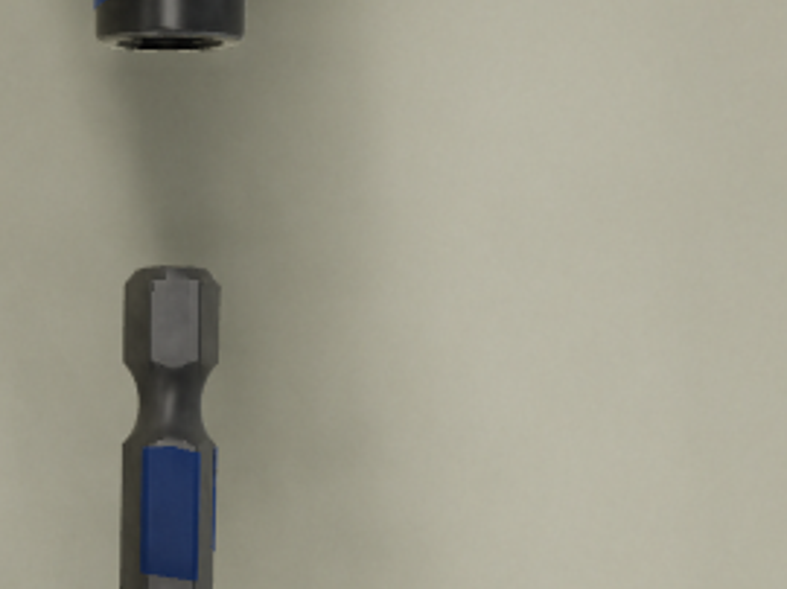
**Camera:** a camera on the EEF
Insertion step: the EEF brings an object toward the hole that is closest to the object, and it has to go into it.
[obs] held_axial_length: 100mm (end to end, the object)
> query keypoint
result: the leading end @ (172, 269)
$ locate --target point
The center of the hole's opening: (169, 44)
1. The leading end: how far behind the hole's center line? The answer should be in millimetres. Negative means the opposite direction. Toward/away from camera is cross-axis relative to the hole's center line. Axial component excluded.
2.8
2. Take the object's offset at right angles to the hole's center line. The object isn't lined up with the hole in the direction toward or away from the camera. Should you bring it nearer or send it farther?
Nearer
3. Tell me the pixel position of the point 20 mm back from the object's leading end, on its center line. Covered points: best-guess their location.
(167, 542)
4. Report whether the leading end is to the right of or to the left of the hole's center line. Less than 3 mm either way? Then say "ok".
ok
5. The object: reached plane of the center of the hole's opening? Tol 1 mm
No
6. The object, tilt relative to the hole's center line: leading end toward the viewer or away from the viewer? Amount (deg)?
Away, 9°
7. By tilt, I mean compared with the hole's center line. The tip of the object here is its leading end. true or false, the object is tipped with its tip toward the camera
false
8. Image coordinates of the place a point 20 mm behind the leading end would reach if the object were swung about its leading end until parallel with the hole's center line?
(168, 536)
